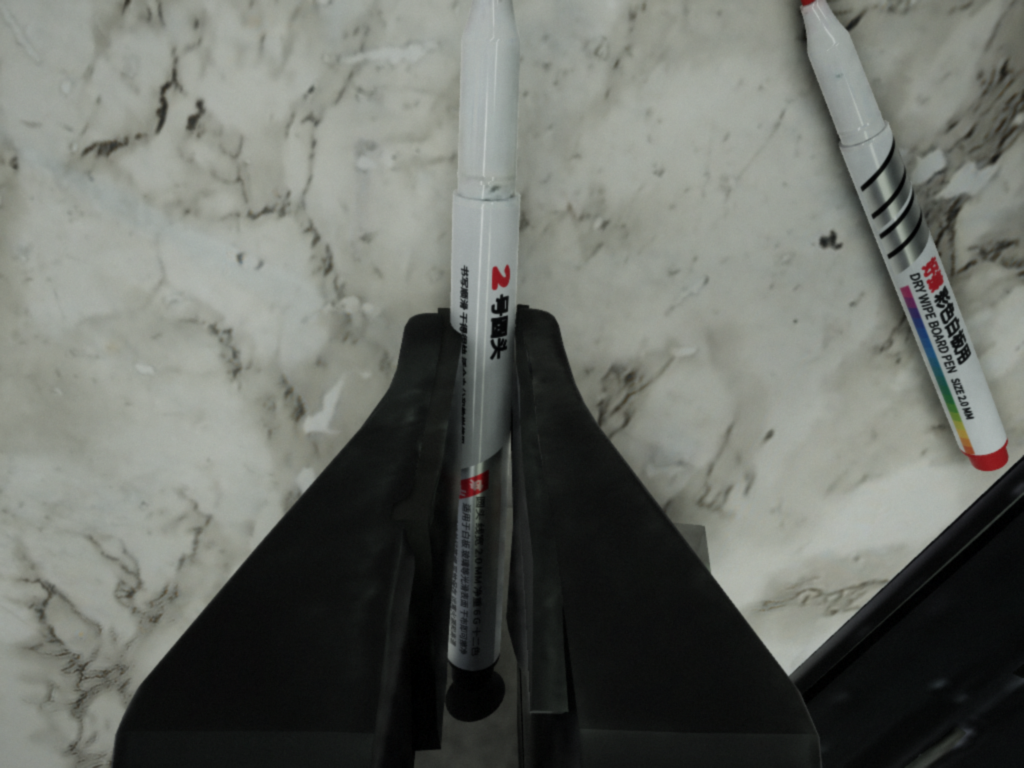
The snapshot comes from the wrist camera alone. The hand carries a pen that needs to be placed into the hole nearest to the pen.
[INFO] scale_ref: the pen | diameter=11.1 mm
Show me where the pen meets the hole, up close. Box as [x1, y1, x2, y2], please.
[370, 550, 580, 760]
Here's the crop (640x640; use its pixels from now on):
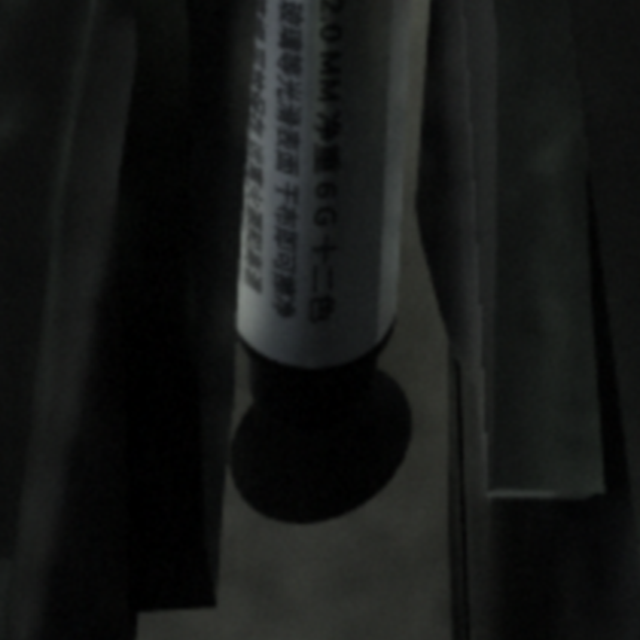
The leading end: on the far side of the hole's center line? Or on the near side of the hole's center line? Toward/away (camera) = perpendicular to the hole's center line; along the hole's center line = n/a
far side
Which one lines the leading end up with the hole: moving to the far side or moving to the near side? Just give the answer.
near side
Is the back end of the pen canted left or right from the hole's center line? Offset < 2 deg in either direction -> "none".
right
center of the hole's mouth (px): (320, 439)
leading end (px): (311, 382)
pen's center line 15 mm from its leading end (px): (316, 219)
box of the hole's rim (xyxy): [229, 361, 411, 523]
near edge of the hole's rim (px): (348, 513)
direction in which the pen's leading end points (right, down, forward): [-0.05, 0.89, 0.45]
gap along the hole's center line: 3.5 mm
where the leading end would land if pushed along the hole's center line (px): (324, 415)
